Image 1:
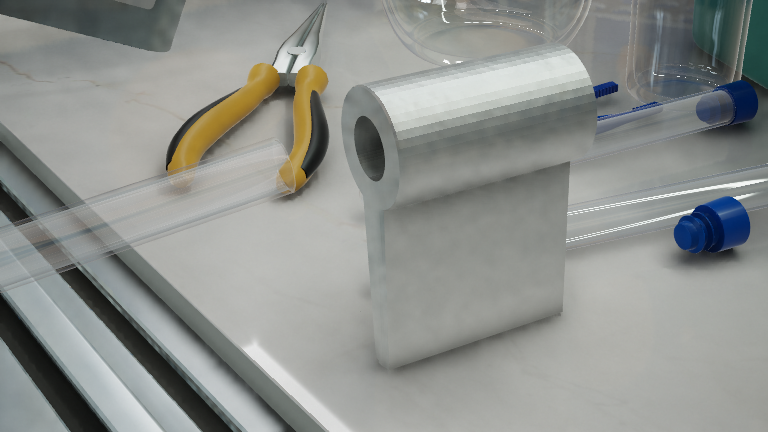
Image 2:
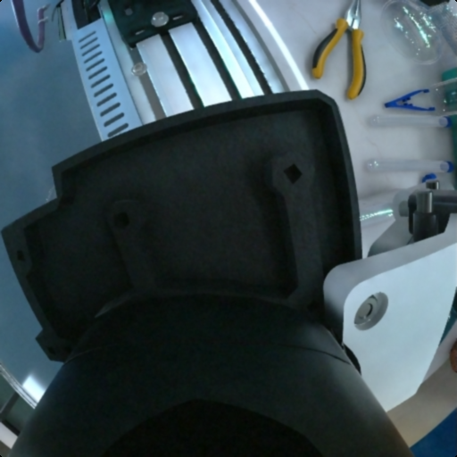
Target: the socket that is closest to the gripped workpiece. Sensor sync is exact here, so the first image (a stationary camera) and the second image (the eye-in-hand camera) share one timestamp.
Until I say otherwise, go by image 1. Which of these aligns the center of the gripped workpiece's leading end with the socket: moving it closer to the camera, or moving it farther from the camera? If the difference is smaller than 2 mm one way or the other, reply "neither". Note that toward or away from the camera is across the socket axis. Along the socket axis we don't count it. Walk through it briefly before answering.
Image 1: leading end at (283, 164), socket at (369, 148)
Image 2: leading end at (386, 211), socket at (406, 211)
Let g be the gap along the axis, d the offset away from image 1's camera, and s the offset downward in image 1
s ≈ -1.1 mm
In image 1 it looks 20.2 mm out along the axis: 0.91 g + 0.4 d = 20.2
In image 2 it looks -5.3 mm across the axis (down is positive): -1.0 d + 0.06 s = -5.3
Solving: g = 19.9 mm, d = 5.2 mm
Final answer: Closer
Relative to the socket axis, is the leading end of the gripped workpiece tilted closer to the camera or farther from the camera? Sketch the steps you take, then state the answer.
If it were straight, the gripped workpiece would be seen about 71° from end-on
It's seen about 75° from end-on
Its rear end leans 75 - 71 = 4° farther from the camera, so its leading end points closer to the camera
Final answer: Closer
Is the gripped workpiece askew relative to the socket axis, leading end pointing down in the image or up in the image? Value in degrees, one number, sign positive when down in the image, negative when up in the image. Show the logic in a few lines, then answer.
Leading end at (283, 164)
50 mm back along its center line: (73, 235)
If it were straight, that would be at (70, 216)
The difference has a component of 19.0 px down in the image
At about 4.62 px/mm, that's 19.0 / 4.62 = 4.1 mm
Its rear end leans asin(4.1 / 50) = 5° that way, so its leading end points up in the image
Final answer: -5
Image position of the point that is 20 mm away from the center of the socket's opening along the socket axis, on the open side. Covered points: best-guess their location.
(291, 167)
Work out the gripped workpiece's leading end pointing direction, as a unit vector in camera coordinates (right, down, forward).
[0.89, -0.32, 0.33]
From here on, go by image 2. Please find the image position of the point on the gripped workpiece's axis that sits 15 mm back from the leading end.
(369, 216)
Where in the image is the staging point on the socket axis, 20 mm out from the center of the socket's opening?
(388, 219)
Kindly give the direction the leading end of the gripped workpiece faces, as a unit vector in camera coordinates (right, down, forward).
[0.97, -0.23, -0.07]
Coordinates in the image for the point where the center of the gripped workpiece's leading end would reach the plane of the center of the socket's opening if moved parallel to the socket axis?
(404, 204)
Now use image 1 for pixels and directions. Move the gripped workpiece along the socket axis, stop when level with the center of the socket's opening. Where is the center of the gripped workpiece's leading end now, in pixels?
(359, 146)
